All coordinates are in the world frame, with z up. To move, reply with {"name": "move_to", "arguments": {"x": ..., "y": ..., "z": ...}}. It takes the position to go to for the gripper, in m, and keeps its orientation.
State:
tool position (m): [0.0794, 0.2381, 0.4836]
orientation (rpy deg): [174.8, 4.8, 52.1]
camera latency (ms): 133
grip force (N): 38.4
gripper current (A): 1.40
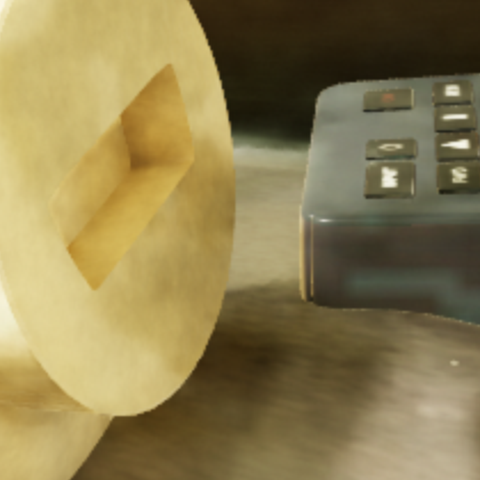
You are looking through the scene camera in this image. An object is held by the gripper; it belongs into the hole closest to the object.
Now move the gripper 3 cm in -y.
{"name": "move_to", "arguments": {"x": 0.0794, "y": 0.2081, "z": 0.4836}}
